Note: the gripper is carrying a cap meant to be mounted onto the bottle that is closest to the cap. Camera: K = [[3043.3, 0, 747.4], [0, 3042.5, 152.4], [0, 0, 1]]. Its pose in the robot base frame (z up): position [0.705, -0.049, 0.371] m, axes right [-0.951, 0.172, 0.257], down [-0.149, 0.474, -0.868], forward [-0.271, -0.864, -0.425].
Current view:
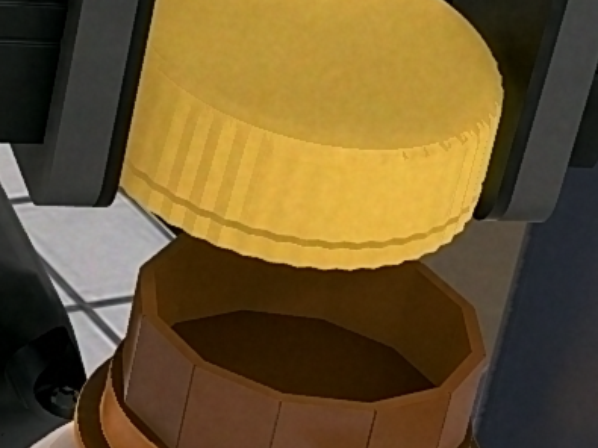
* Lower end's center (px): x=283, y=149
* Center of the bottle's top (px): x=313, y=310
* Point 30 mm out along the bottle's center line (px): x=377, y=36
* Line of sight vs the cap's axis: 57°
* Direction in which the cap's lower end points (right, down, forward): [-0.31, 0.81, 0.50]
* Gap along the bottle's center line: 8.8 mm
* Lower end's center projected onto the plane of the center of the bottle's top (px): x=266, y=225
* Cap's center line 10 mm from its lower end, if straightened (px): x=302, y=61
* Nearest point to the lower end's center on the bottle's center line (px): x=332, y=232
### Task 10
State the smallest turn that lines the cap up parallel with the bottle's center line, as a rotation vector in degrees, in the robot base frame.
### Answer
[6, 2, 0]
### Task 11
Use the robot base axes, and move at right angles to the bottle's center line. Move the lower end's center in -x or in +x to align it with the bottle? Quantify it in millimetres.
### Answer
-x, 4.1 mm
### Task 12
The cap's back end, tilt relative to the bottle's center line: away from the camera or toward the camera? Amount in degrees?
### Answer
Toward, 5°
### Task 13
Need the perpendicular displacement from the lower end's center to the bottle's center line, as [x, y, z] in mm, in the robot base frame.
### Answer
[-4.1, 15.4, 0.0]
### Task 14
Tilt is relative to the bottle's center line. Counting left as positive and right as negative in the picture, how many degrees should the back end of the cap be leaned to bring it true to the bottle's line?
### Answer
3°
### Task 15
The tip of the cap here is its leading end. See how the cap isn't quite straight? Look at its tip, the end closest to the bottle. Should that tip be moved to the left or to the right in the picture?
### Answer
Right
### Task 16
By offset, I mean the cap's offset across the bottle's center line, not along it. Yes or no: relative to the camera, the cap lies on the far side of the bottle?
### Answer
Yes
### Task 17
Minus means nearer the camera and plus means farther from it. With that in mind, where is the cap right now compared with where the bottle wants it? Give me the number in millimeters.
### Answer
+14.6 mm
